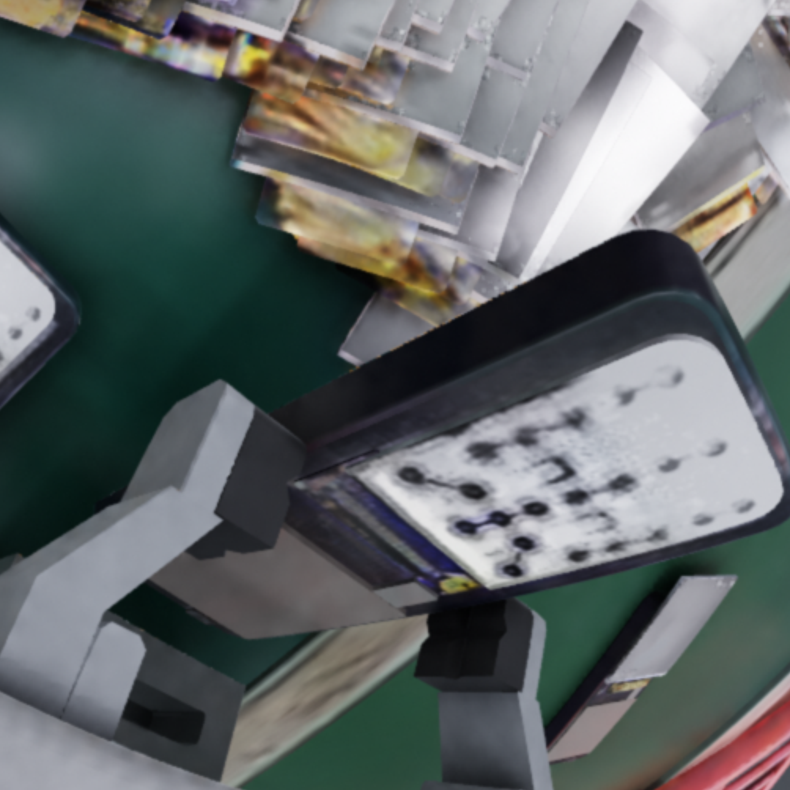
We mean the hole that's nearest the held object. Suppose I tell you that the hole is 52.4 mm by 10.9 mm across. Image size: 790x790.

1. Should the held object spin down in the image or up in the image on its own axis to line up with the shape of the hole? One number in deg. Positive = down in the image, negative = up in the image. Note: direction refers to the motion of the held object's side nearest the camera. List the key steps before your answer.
Across its leading end, its midline runs from (158, 595) to (171, 563)
Matched to the hole, that would run from (158, 596) to (171, 563)
So it's rolled about 2° up in the image
So: 2

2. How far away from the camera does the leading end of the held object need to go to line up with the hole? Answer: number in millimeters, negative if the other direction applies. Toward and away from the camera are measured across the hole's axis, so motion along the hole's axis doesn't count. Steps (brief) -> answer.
Leading end at (164, 579), hole at (121, 694)
Gap along the axis ≈ 15.3 mm
Pushed straight in, it lands at (130, 587)
Its miss has a component of 24.1 px farther from the camera
Scale that way ≈ 3.37 px/mm
Offset = 24.1 / 3.37 = 7.2 mm
So: -7.2
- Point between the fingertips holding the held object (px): (386, 520)
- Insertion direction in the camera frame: [-0.75, 0.34, 0.57]
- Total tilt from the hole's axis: 5°
